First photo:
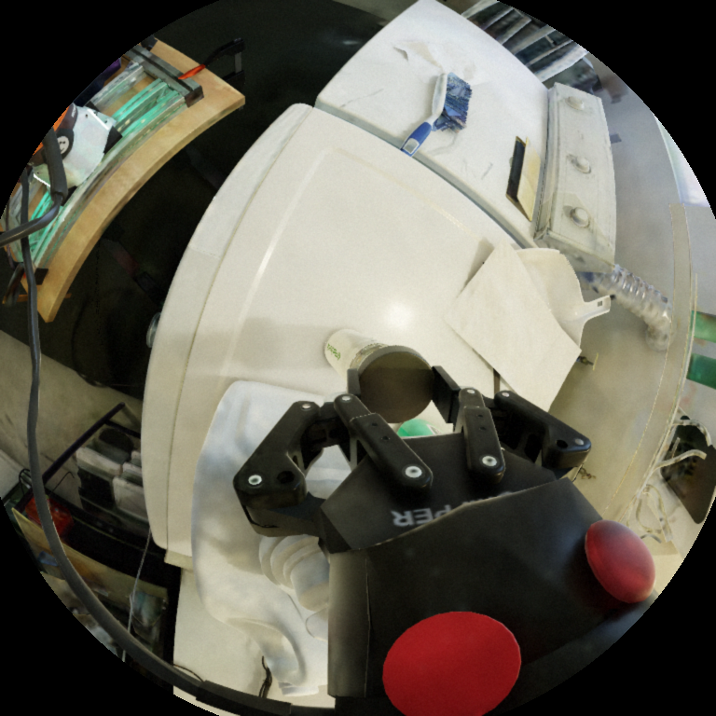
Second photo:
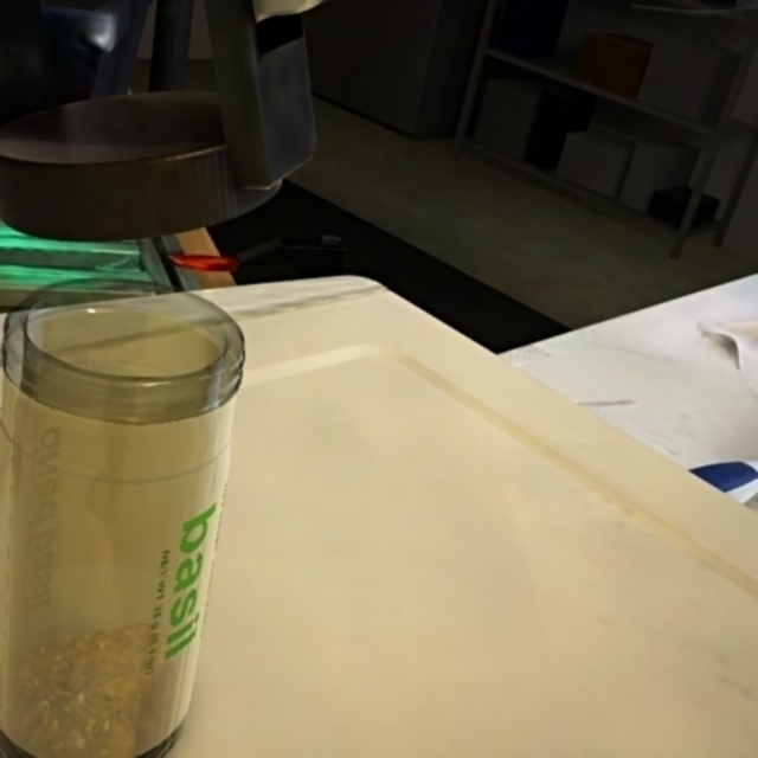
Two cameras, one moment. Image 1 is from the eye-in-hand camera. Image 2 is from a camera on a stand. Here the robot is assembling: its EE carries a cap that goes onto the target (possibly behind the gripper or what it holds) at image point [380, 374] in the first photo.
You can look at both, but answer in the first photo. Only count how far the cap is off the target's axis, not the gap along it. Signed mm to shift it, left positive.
-1.6 mm

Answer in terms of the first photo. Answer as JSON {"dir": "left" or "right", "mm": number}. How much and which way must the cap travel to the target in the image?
{"dir": "right", "mm": 1.6}

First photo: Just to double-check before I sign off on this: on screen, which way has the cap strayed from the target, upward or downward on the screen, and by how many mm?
Upward, 2.9 mm

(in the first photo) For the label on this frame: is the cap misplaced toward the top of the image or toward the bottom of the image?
Top

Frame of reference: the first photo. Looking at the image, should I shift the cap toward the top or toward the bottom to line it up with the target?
Shift it toward the bottom of the image.

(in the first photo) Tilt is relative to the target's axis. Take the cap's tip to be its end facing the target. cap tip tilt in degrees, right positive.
13

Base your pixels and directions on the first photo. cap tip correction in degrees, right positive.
-13

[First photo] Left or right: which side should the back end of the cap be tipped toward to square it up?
Right

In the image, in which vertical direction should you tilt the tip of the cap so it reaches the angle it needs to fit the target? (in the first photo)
Down
